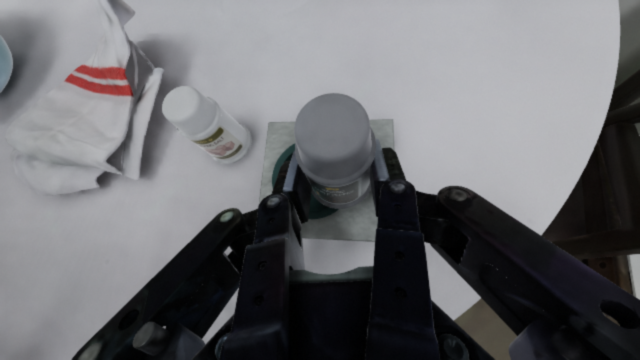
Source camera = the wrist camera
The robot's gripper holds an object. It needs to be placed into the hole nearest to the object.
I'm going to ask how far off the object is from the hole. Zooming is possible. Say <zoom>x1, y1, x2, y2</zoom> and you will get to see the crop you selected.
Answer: <zoom>250, 50, 450, 250</zoom>
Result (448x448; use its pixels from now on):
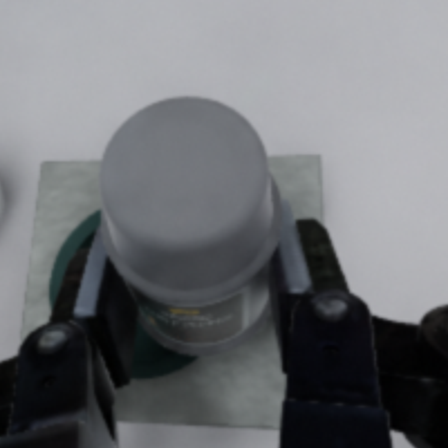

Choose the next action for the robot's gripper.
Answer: Move the object 18.1 mm to the left and 7.5 mm away from the viewer. Then slide it straight in.

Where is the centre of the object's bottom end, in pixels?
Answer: (201, 283)

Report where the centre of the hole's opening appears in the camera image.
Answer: (139, 284)

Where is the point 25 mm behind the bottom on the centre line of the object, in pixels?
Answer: (196, 254)

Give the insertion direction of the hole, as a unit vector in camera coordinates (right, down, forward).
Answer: [0.13, 0.26, 0.96]

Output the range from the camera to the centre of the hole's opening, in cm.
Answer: 15.3 cm

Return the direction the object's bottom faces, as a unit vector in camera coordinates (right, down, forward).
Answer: [0.14, 0.28, 0.95]

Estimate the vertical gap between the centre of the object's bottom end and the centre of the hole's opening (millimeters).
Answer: 2.3 mm

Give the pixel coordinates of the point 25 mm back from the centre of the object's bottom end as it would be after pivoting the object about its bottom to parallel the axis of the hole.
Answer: (197, 256)

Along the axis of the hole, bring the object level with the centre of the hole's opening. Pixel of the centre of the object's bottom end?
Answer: (201, 285)

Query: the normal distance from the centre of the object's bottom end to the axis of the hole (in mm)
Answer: 19.6 mm
